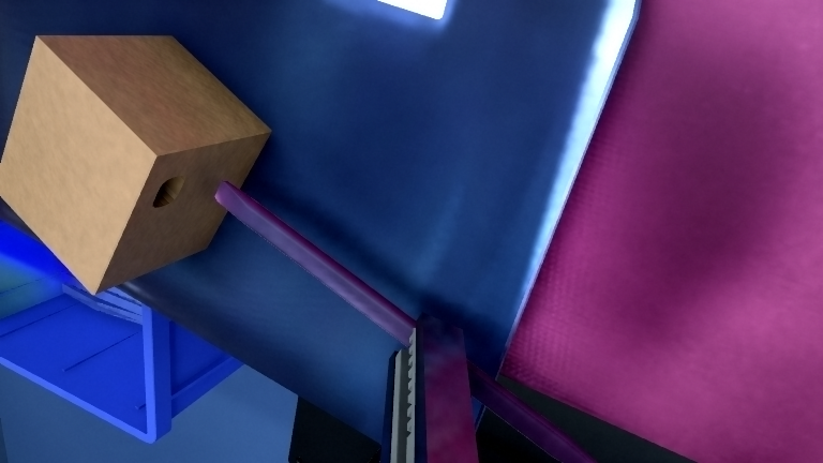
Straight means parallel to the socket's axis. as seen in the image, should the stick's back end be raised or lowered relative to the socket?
it should be lowered.
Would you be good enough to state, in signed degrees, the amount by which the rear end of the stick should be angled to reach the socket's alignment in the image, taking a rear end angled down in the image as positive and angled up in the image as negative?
+7°
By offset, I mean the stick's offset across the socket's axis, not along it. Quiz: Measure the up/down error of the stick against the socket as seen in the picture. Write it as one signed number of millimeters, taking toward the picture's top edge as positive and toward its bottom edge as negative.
+10.5 mm
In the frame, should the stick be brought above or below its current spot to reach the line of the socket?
Below
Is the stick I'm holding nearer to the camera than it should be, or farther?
It's nearer than it should be.
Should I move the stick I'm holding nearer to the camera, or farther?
I should move it farther.
